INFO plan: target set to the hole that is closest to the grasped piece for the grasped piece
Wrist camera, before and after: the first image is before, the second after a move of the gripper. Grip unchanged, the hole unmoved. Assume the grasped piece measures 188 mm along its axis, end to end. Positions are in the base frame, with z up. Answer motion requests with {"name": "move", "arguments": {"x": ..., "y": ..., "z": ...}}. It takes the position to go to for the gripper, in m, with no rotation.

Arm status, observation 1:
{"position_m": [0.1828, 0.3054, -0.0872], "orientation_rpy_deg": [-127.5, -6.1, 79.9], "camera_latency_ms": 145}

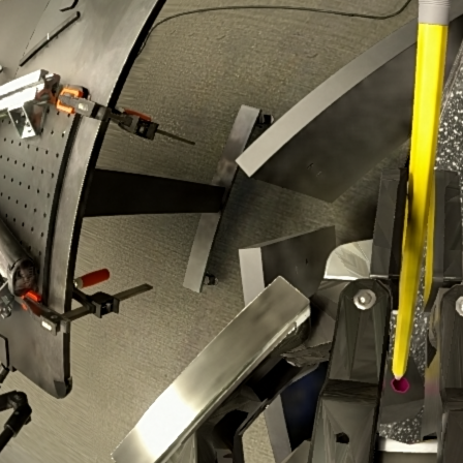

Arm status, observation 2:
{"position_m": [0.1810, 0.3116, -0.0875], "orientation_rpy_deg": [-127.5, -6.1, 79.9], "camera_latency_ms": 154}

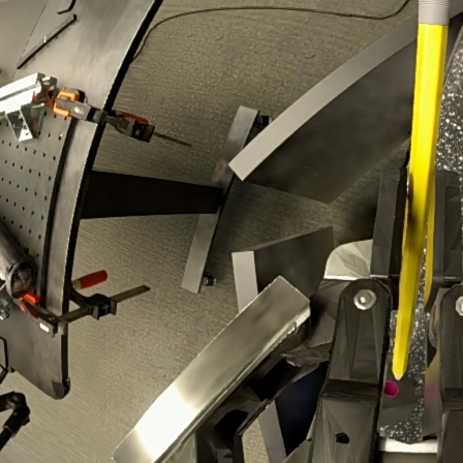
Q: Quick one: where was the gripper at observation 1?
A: [0.1828, 0.3054, -0.0872]
